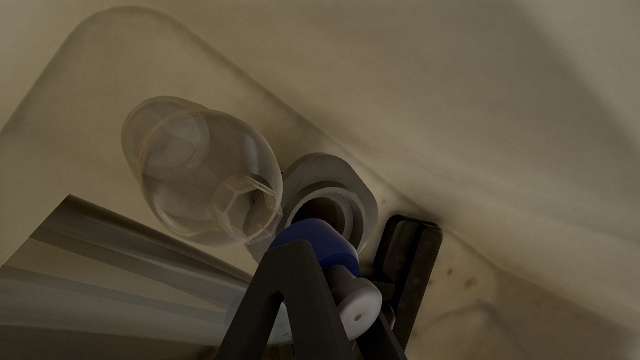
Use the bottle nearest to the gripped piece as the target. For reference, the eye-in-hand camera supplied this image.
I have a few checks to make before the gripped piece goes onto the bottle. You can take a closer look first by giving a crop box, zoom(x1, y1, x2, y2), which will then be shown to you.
zoom(160, 130, 390, 360)
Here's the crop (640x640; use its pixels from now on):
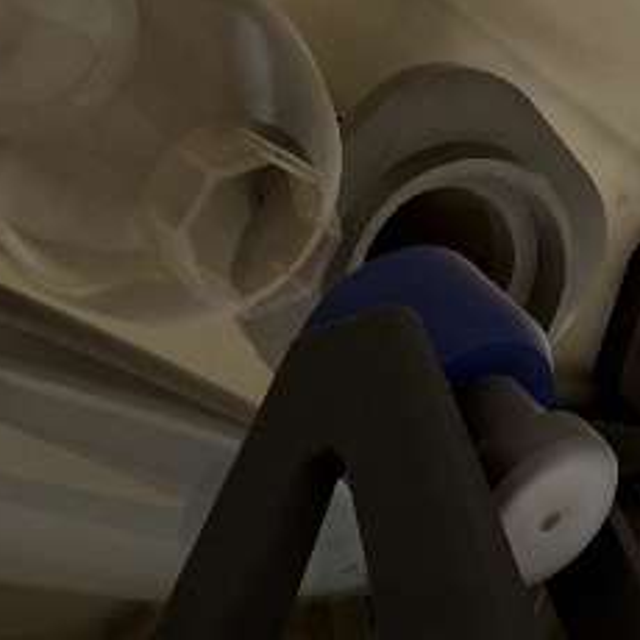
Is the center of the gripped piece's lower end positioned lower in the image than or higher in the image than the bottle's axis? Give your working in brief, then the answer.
Leading end at (390, 346), bottle at (262, 236)
Gap along the axis ≈ 17.4 mm
Pushed straight on, it lands at (332, 296)
Its miss has a component of 71.9 px toward the bottom of the picture
Scale that way ≈ 7.68 px/mm
Offset = 71.9 / 7.68 = 9.4 mm
So: Lower
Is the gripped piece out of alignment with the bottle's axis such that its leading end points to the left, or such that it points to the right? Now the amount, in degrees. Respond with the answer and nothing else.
Left, 7°
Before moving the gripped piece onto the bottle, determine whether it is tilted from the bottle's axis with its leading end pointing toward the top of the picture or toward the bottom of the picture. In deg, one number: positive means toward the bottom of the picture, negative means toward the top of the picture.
-14
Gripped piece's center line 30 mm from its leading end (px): (549, 521)
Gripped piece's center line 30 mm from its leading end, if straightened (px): (525, 464)
